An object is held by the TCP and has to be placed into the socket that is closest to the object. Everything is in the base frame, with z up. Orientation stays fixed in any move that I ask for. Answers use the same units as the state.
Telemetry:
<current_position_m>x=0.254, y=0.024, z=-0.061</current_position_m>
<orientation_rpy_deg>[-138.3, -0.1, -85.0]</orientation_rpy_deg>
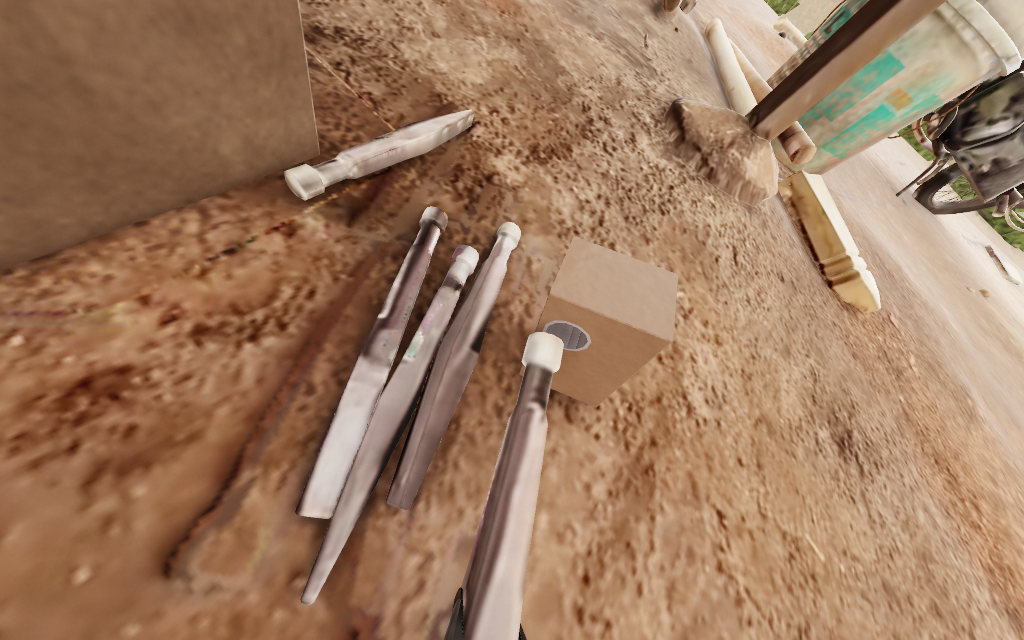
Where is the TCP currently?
x=0.254, y=0.024, z=-0.061
